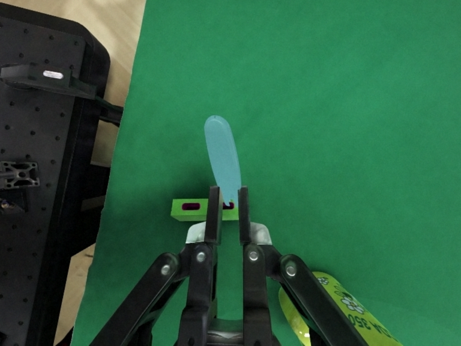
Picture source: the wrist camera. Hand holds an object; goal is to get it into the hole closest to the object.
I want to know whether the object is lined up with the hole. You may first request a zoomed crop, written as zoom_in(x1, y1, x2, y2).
zoom_in(180, 160, 280, 260)
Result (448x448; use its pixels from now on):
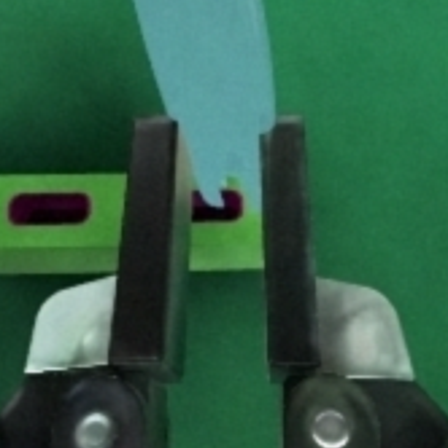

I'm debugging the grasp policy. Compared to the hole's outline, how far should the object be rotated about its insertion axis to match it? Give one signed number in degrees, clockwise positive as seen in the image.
-11°

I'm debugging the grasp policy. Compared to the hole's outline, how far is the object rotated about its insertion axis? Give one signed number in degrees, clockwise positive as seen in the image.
11°

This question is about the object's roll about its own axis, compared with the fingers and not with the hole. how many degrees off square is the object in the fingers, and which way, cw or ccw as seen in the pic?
10° cw

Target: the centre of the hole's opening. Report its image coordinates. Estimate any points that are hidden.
(202, 205)

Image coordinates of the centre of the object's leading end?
(238, 197)

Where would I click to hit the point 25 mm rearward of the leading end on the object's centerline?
(232, 165)

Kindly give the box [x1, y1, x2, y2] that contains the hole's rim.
[165, 190, 240, 221]

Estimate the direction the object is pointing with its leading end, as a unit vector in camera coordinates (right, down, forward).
[0.07, 0.44, 0.89]

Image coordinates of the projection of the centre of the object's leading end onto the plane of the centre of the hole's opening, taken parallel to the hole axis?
(237, 209)

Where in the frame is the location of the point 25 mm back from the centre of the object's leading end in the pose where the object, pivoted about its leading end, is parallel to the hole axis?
(243, 163)

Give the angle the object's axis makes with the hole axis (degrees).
5

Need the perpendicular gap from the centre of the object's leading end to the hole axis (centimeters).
0.84
